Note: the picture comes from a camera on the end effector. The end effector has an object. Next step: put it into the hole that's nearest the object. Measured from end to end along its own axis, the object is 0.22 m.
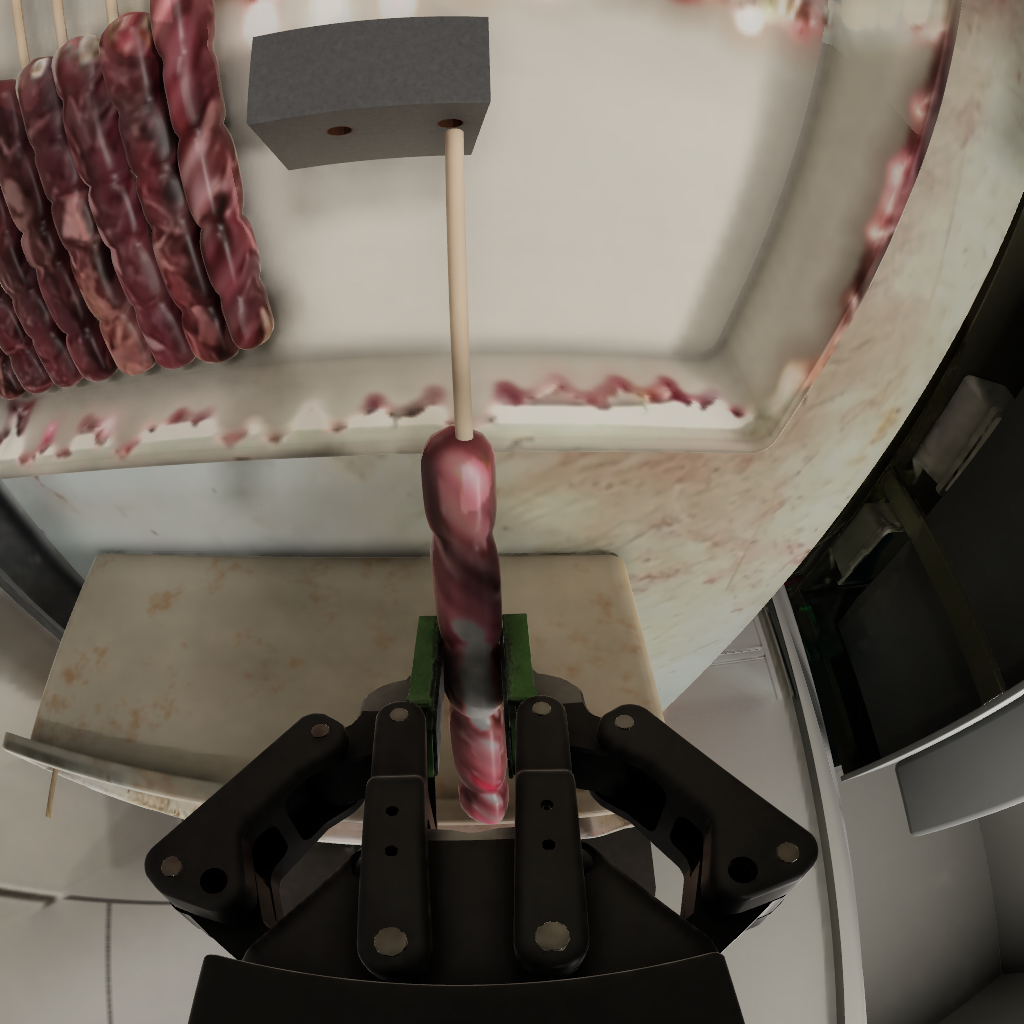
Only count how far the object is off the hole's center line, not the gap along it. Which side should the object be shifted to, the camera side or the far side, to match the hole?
The far side, 2.1 mm.
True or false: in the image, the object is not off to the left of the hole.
True
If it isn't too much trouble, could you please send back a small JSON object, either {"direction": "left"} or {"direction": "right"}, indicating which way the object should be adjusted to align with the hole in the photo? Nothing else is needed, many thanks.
{"direction": "left"}
